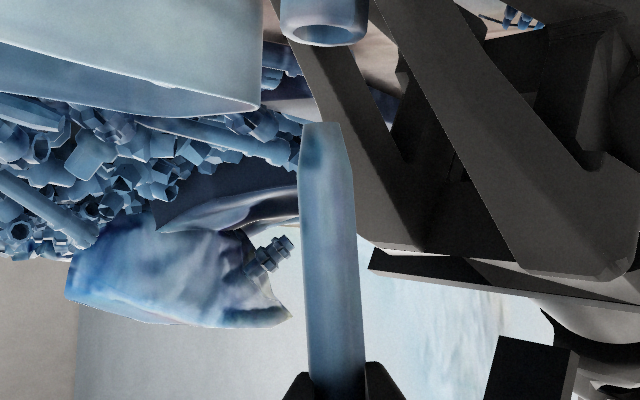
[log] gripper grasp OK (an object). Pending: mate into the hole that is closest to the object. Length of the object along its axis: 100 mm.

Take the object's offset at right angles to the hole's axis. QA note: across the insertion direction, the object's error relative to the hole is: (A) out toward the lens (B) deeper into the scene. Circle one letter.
B
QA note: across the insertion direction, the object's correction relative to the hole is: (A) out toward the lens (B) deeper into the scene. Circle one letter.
A
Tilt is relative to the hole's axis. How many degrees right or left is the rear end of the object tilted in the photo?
7° right.
